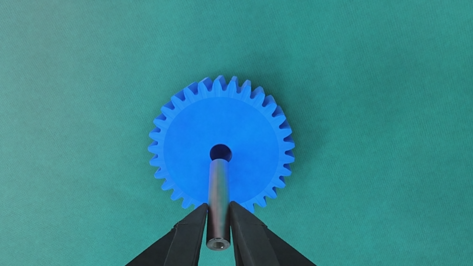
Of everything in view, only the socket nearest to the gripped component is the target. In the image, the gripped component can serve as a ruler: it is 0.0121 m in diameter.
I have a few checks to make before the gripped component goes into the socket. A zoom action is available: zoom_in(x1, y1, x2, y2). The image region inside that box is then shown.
zoom_in(160, 110, 270, 220)
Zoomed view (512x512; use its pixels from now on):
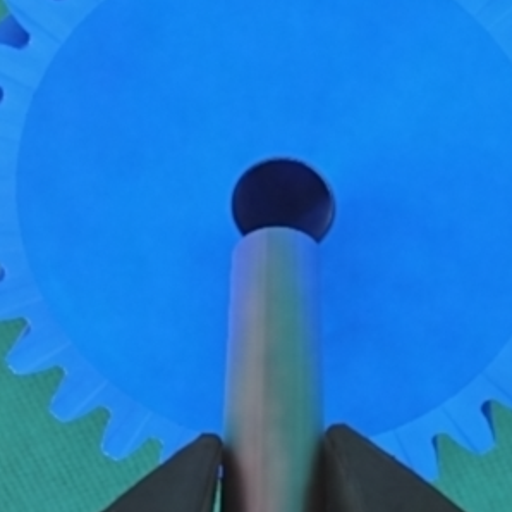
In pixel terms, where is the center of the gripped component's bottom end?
(277, 256)
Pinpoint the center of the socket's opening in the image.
(283, 206)
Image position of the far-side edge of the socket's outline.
(271, 251)
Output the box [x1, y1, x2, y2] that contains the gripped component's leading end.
[232, 225, 322, 287]
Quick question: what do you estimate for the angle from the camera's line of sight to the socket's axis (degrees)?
21
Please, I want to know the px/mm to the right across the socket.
7.0
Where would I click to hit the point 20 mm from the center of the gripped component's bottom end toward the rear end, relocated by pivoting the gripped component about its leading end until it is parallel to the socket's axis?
(261, 320)
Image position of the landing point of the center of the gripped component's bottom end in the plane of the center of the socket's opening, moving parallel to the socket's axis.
(285, 222)
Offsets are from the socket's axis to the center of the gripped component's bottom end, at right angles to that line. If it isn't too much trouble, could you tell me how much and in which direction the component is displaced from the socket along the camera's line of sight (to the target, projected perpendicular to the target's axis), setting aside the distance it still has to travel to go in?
2 mm away from the camera
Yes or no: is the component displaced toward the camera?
No
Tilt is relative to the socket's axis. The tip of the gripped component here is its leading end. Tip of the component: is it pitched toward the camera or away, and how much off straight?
Toward, 23°
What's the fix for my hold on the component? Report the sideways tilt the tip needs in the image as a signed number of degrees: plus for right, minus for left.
9°
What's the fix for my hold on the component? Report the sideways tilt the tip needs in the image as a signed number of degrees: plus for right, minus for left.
9°
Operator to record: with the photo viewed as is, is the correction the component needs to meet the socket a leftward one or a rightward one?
Leftward
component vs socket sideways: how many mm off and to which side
1 mm, right
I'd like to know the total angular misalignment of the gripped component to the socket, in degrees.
25
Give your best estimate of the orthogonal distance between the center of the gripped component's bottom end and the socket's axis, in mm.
2
